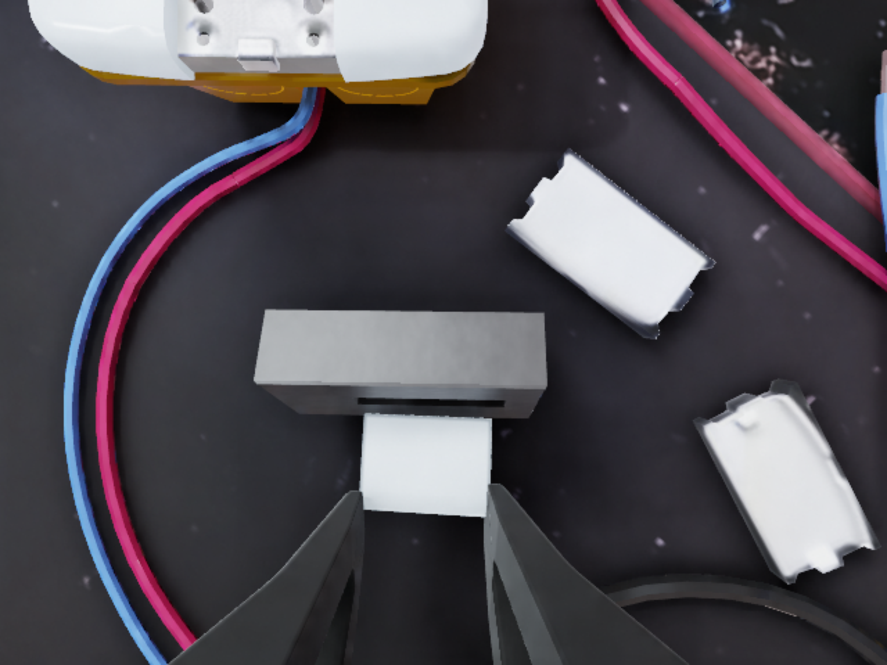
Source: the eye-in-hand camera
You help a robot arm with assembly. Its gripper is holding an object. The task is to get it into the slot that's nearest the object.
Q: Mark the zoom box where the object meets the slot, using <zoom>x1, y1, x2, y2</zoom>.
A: <zoom>280, 300, 560, 580</zoom>
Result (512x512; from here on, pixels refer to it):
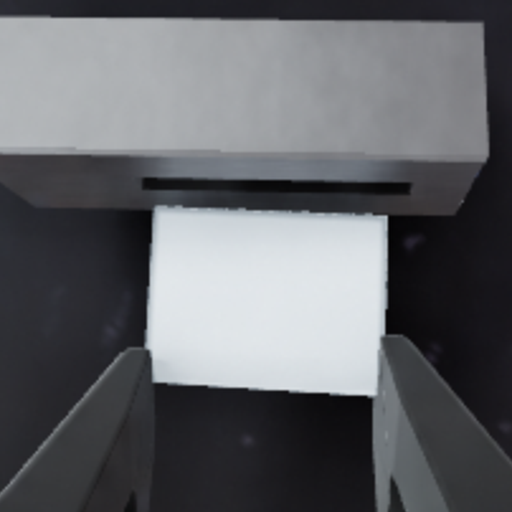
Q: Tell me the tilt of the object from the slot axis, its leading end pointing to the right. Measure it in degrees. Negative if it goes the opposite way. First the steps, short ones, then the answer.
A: Leading end at (270, 211)
20 mm back along its center line: (263, 387)
If it were straight, that would be at (263, 391)
The difference has a component of 0.4 px to the left
At about 8.89 px/mm, that's 0.4 / 8.89 = 0.0 mm
Its tail end leans asin(0.0 / 20) = 0° that way
So: 0
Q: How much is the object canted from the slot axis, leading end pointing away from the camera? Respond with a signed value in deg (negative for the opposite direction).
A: -13
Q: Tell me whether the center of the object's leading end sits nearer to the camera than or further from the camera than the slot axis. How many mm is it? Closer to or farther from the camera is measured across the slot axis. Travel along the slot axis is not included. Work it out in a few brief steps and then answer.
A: Leading end at (270, 211), slot at (273, 186)
Gap along the axis ≈ 1.6 mm
Pushed straight in, it lands at (271, 197)
Its miss has a component of 11.7 px further from the camera
Scale that way ≈ 1.94 px/mm
Offset = 11.7 / 1.94 = 6.0 mm
So: 6.0 mm further
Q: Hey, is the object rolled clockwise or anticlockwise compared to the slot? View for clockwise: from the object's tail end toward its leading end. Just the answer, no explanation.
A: anticlockwise
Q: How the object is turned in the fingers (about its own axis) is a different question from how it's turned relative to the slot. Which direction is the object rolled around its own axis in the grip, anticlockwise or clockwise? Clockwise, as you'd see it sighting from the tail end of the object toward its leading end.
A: anticlockwise
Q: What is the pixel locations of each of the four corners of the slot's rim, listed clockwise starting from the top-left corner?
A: (131, 177), (413, 182), (409, 194), (142, 189)
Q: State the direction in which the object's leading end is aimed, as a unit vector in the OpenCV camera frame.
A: [0.04, -0.99, 0.14]
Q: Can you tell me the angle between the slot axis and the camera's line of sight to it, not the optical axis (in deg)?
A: 77
